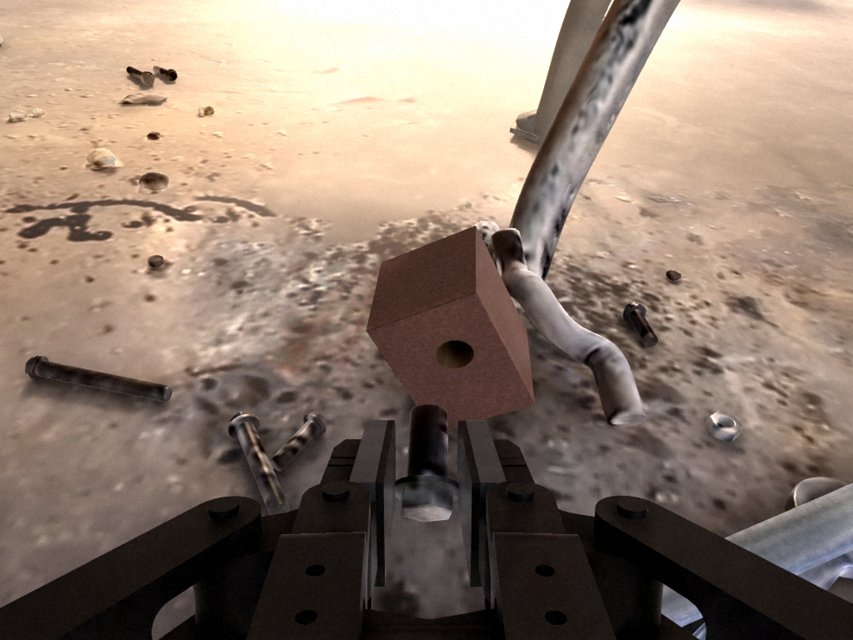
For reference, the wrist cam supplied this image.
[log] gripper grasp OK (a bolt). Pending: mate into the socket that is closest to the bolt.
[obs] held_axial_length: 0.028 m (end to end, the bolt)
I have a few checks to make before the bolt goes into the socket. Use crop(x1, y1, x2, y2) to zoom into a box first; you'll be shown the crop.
crop(250, 240, 590, 580)
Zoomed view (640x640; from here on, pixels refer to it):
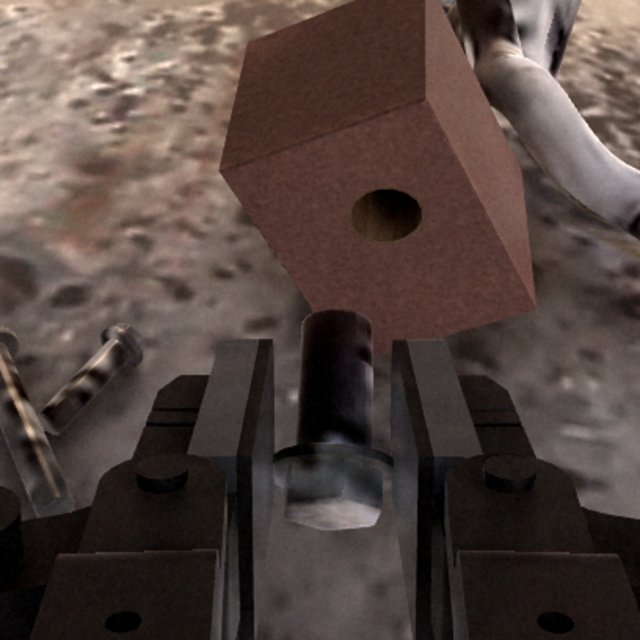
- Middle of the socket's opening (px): (386, 215)
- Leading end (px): (337, 324)
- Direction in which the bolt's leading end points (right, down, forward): [0.05, -0.80, 0.59]
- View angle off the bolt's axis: 62°
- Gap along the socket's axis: 27 mm
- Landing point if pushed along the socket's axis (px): (347, 203)
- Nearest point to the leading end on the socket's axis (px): (381, 337)
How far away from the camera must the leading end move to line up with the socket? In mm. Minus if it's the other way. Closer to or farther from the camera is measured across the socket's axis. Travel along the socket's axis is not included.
2
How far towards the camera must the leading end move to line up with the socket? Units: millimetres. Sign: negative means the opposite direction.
-2
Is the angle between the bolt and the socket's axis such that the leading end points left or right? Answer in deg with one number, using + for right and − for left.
-1
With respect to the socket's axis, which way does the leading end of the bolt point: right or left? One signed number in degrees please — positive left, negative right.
1
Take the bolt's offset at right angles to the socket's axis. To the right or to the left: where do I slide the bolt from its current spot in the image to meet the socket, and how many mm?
To the right, 6 mm
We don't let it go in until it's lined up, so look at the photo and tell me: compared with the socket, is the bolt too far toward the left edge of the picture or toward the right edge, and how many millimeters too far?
Toward the left edge, 6 mm
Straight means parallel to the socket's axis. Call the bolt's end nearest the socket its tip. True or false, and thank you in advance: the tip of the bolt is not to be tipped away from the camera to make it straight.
False
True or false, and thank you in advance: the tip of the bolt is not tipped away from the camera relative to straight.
True
